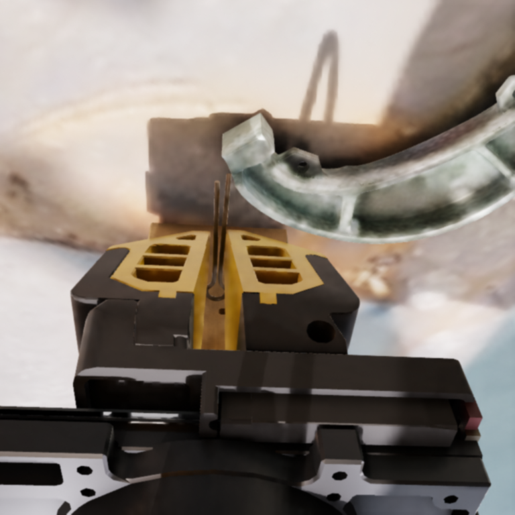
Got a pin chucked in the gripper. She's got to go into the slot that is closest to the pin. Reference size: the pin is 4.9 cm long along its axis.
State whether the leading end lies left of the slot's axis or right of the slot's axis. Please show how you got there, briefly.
Leading end at [215, 300], slot at [232, 311]
Gap along the axis ≈ 4.6 mm
Pushed straight in, it lands at [215, 310]
Its miss has a component of 17.2 px left
Scale that way ≈ 2.92 px/mm
Offset = 17.2 / 2.92 = 5.9 mm
So: Left

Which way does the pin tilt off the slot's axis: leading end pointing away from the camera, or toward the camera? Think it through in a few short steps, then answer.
If it were straight, the pin would be seen about 47° from end-on
It's seen about 48° from end-on
Its rear end leans 48 - 47 = 1° away from the camera, so its leading end points toward the camera
So: Toward
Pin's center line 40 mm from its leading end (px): [221, 200]
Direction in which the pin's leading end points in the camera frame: [-0.08, 0.79, 0.61]
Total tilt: 2 deg
